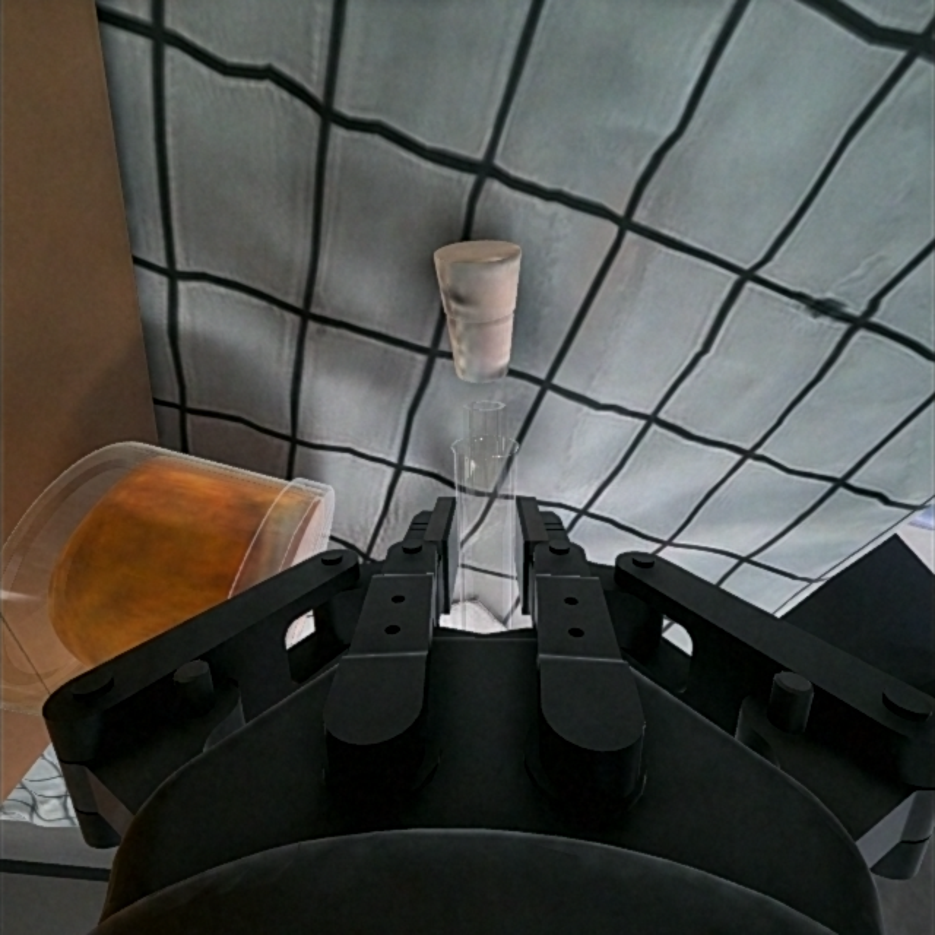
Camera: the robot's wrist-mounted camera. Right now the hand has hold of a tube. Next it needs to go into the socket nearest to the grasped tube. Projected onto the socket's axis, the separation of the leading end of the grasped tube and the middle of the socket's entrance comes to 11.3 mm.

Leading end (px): (484, 405)
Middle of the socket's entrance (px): (482, 371)
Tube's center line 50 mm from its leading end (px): (486, 551)
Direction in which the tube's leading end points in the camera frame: [-0.03, -0.93, -0.36]
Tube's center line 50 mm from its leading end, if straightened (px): (489, 524)
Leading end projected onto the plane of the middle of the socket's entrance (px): (483, 371)
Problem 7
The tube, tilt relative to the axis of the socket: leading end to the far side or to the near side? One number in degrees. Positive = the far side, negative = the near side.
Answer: 17
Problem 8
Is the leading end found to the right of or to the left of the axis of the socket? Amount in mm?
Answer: Right, 0.2 mm
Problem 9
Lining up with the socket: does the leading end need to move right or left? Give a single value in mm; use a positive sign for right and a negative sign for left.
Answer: -0.2
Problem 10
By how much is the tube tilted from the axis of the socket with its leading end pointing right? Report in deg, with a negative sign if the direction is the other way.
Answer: 1
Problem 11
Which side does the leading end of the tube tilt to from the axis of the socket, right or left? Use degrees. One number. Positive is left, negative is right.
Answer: -1
